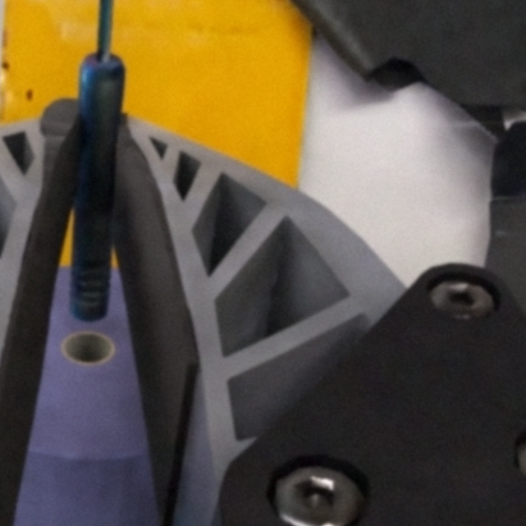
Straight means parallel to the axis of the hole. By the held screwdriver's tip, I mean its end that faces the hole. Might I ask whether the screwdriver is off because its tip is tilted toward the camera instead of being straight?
No
